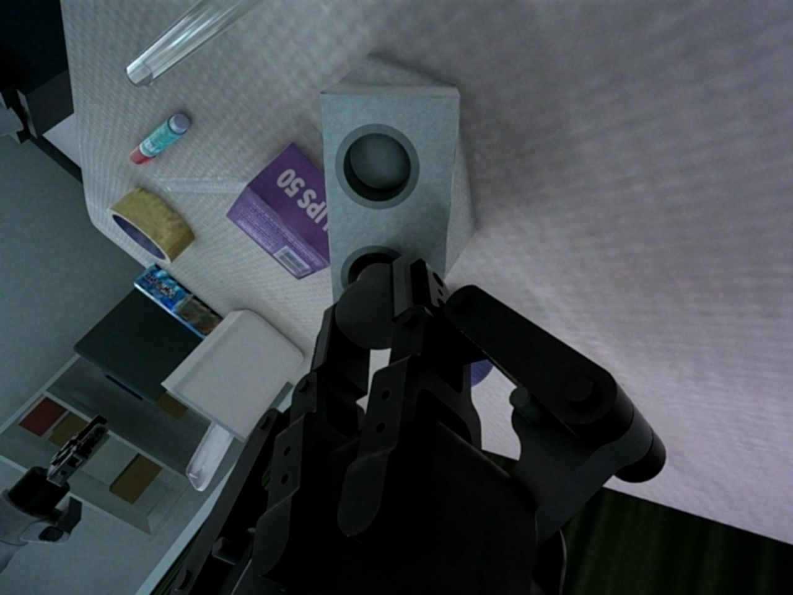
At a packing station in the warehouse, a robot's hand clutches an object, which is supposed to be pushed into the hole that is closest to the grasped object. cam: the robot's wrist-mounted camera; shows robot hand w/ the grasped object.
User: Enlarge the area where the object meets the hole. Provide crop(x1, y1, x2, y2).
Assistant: crop(310, 220, 460, 370)
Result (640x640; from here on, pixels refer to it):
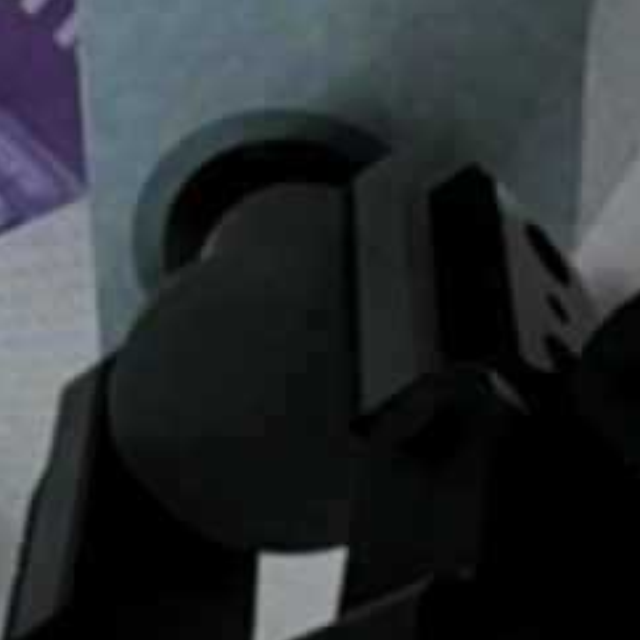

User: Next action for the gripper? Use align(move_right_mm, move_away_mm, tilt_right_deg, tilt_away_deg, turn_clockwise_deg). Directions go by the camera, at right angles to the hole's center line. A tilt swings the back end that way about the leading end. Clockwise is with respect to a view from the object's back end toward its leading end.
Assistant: align(-2.4, -0.1, 0, 0, 0)

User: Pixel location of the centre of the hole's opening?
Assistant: (287, 253)

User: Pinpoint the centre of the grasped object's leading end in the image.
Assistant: (308, 272)

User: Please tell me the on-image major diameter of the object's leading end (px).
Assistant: 210 px

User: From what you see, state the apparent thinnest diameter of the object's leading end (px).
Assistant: 182 px

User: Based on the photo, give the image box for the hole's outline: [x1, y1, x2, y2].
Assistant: [162, 139, 413, 359]

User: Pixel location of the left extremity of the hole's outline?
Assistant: (163, 227)

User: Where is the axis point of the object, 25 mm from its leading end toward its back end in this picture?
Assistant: (279, 407)

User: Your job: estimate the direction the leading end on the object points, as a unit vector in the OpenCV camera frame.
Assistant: [0.07, -0.51, 0.86]

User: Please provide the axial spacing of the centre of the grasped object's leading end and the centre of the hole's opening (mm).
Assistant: 3 mm

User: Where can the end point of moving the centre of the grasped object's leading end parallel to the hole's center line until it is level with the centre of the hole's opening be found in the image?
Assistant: (310, 258)
